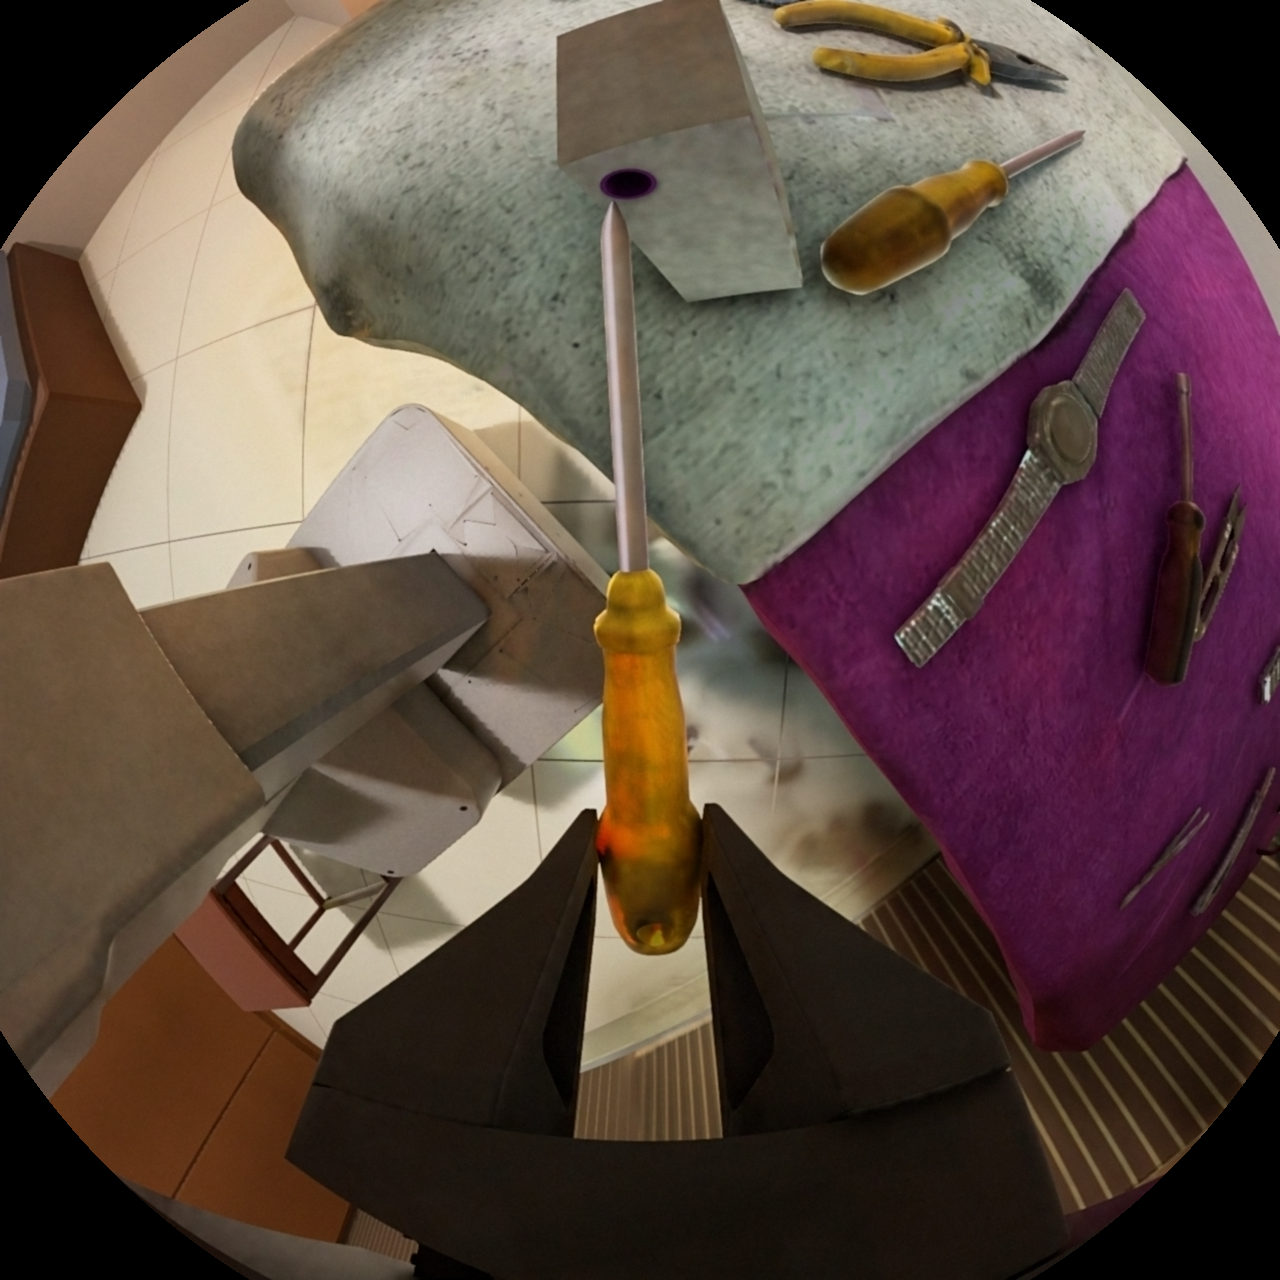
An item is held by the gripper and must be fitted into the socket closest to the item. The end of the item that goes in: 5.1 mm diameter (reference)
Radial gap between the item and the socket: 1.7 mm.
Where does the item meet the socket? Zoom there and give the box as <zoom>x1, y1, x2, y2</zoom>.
<zoom>520, 150, 690, 320</zoom>
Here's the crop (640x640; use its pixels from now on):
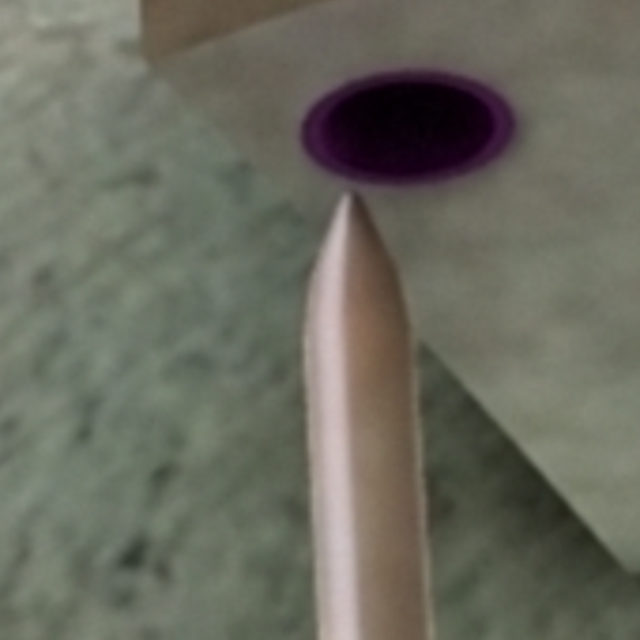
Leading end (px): x=351, y=198
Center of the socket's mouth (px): x=407, y=130
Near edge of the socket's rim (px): x=404, y=80
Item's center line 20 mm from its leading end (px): x=369, y=540
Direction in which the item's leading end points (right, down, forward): [-0.05, -0.96, -0.29]
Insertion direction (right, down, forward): [-0.07, -0.97, -0.21]
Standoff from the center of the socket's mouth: 4 mm
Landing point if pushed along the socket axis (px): x=346, y=138

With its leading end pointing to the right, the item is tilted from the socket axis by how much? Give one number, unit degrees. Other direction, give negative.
1

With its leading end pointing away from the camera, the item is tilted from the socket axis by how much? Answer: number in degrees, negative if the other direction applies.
-4

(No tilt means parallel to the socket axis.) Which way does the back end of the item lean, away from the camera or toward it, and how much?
Away from the camera, 4 degrees.
